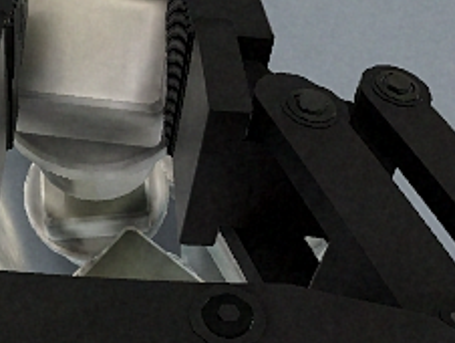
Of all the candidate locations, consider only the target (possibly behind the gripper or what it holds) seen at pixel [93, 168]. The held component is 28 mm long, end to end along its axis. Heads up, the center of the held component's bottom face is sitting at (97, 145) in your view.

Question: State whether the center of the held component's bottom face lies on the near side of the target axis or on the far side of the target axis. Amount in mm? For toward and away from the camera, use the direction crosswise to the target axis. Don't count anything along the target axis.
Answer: near side, 2 mm

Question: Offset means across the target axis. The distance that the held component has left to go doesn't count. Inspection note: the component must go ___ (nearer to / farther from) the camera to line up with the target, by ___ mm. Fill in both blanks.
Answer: Farther from, 2 mm

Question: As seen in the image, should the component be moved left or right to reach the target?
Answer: Left

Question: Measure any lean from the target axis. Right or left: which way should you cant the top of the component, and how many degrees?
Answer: Left, 2 degrees

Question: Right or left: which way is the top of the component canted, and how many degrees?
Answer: Right, 2 degrees
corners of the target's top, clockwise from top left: (39, 126), (141, 117), (152, 212), (43, 221)
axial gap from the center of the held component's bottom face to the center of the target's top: 12 mm
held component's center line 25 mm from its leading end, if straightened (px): (88, 53)
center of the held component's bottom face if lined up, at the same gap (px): (90, 133)
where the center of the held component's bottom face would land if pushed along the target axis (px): (100, 179)
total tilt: 2 degrees
